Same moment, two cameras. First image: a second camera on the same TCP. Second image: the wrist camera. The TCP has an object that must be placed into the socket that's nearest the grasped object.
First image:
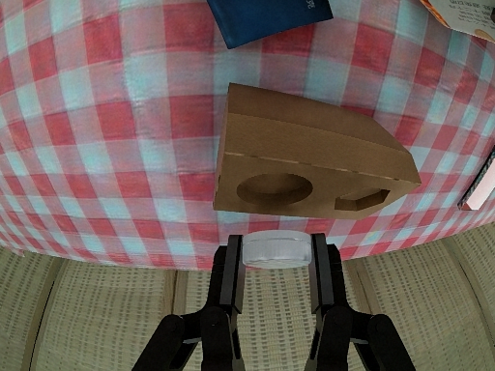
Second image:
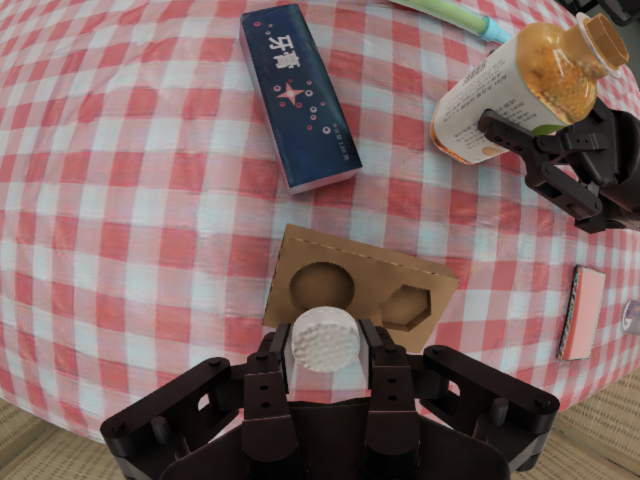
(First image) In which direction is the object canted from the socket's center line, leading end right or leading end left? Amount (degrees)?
1° right
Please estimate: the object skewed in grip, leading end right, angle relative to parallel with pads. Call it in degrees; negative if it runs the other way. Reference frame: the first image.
0
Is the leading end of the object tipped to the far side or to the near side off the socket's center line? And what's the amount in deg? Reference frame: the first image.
2° to the far side
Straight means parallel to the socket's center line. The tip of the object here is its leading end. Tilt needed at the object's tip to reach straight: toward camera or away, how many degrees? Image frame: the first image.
Toward, 2°
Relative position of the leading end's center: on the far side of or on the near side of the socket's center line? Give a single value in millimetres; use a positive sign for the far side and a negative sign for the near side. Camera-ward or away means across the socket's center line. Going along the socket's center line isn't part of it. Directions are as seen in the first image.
14
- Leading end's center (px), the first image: (276, 239)
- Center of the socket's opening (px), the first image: (274, 192)
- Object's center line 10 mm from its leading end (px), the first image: (277, 258)
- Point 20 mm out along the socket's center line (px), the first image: (276, 230)
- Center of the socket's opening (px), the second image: (321, 291)
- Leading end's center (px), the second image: (325, 333)
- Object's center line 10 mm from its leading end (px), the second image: (325, 345)
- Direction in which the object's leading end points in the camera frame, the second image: [-0.02, -0.34, 0.94]
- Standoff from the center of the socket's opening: 21 mm
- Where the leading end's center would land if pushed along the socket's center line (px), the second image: (323, 311)
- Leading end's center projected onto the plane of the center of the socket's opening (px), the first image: (275, 202)
